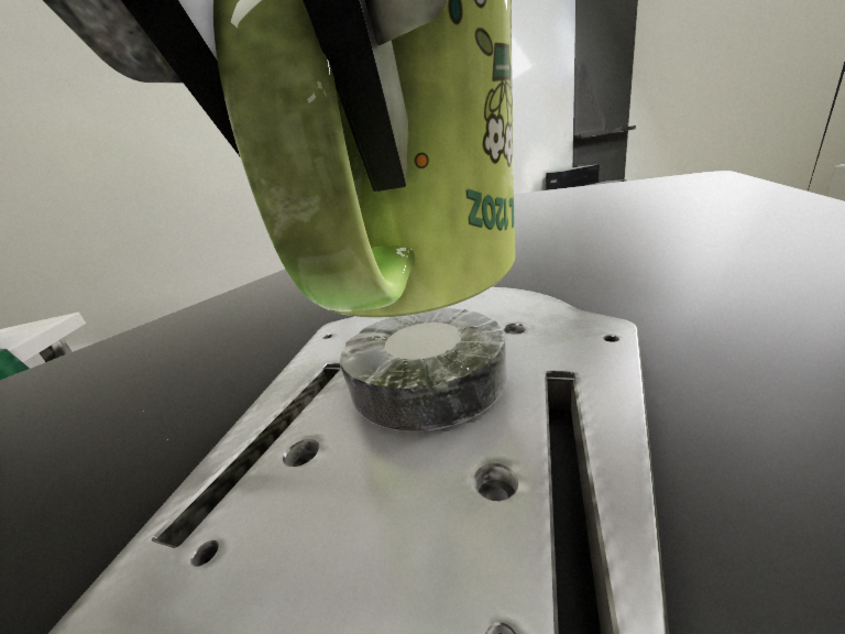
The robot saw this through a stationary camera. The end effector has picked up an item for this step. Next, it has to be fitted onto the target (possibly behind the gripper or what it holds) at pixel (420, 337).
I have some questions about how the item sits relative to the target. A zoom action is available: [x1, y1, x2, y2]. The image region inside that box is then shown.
[240, 90, 590, 440]
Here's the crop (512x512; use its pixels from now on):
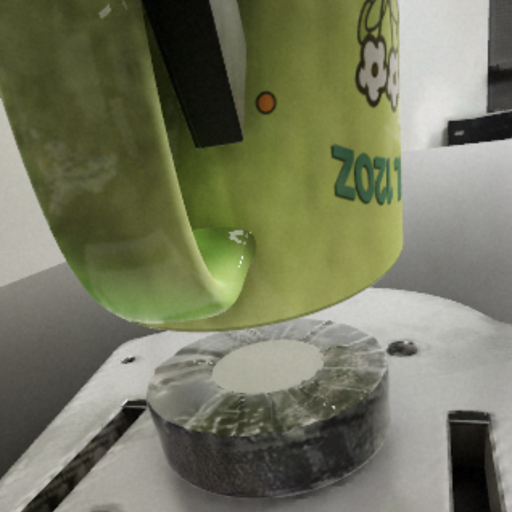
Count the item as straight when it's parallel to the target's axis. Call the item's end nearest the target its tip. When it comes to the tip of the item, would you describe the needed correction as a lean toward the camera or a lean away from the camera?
Toward
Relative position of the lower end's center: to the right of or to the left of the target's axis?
right
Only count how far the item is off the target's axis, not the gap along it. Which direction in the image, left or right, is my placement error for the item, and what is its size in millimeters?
Right, 0.9 mm
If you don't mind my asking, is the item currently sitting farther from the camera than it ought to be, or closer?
farther
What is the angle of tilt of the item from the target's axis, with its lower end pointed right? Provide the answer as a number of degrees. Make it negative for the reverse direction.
0.6
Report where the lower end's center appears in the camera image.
(249, 254)
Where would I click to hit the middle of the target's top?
(264, 361)
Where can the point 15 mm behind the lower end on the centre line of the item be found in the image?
(240, 204)
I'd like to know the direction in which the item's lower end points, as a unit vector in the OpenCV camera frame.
[0.15, 0.84, 0.52]
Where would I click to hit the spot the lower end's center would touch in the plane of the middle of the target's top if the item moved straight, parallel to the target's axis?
(265, 349)
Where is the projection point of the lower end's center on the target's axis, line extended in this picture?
(247, 262)
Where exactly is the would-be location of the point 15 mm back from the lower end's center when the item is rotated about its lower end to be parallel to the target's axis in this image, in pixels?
(240, 202)
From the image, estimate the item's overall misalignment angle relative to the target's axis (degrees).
8.2°
